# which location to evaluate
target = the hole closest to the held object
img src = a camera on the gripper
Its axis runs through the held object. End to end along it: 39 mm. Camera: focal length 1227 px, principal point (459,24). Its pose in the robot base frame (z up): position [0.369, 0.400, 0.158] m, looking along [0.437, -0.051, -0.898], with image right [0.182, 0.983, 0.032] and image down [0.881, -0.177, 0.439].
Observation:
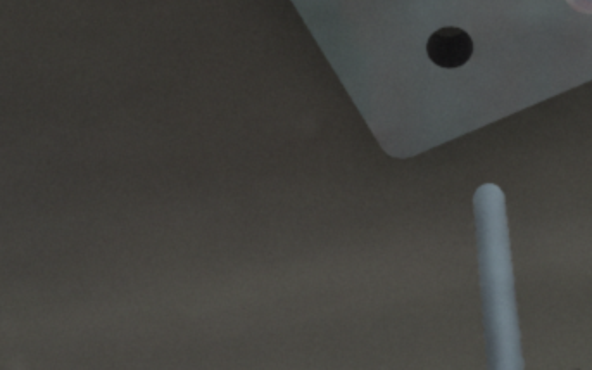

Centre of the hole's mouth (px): (449,47)
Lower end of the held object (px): (488,194)
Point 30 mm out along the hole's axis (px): (457,178)
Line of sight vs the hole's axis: 27°
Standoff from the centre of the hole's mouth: 30.3 mm
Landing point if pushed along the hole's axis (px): (475,61)
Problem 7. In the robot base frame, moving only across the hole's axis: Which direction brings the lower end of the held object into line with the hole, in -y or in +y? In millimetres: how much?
-y, 2.9 mm
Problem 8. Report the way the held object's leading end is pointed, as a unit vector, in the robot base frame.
[-0.02, 0.00, -1.00]
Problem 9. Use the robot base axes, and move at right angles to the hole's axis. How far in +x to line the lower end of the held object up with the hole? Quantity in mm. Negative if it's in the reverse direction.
-2.6
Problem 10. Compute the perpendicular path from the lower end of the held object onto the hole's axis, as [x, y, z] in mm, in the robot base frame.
[-2.6, -2.9, 0.0]
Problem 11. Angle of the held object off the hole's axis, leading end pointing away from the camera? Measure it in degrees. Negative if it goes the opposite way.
-1
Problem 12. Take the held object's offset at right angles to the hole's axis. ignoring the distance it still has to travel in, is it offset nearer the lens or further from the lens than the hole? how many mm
further from the lens, 2.2 mm
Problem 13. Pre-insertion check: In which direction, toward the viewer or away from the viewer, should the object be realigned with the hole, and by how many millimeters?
Toward the viewer, 2.2 mm
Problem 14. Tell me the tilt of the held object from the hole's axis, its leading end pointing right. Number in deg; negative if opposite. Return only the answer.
0
